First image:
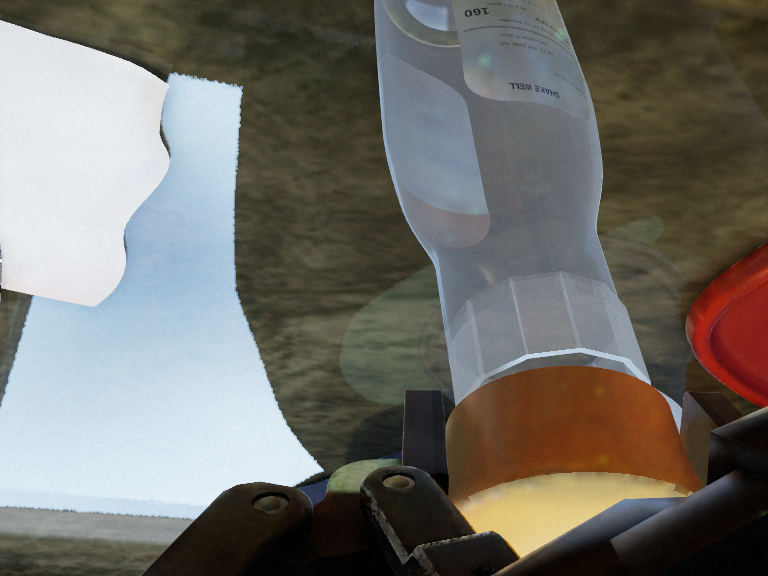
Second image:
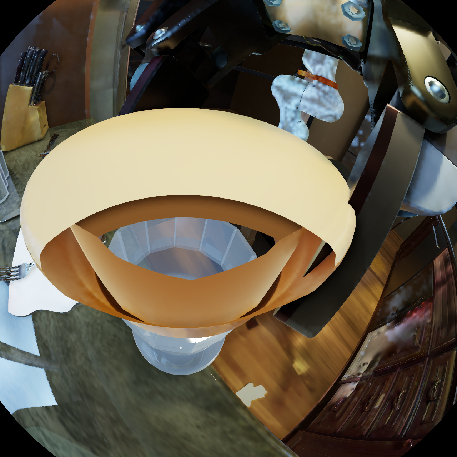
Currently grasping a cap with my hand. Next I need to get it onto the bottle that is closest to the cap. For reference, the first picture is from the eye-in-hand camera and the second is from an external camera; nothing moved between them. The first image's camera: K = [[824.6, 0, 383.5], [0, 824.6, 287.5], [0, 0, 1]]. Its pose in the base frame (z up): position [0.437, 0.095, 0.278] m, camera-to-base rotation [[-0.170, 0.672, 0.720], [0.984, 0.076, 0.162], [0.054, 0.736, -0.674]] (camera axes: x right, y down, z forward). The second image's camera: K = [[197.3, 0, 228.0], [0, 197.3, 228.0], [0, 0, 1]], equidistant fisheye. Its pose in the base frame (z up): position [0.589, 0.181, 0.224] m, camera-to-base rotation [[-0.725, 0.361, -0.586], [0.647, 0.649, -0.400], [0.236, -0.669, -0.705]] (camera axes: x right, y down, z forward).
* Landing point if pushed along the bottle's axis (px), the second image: (186, 254)
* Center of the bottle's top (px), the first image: (553, 408)
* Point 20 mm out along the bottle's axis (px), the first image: (572, 494)
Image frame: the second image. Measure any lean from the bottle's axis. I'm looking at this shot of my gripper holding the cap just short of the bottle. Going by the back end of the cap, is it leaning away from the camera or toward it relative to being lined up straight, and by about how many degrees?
Away from the camera, 2°
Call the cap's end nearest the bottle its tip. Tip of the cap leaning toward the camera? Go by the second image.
Yes
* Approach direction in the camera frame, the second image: [-0.24, 0.67, 0.70]
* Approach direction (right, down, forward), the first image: [-0.05, -0.74, 0.67]
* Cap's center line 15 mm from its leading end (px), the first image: (565, 498)
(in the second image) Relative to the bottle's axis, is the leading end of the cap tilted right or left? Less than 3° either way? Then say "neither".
Right
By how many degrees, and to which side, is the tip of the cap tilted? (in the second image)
4° to the right
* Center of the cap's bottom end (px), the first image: (557, 429)
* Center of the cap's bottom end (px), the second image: (188, 239)
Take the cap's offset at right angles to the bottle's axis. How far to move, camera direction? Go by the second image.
2 mm toward the camera.
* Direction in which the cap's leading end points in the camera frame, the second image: [-0.16, 0.70, 0.70]
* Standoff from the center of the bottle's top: 6 mm
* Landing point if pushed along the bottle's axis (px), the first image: (551, 403)
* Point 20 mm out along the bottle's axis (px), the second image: (191, 196)
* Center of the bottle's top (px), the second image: (183, 259)
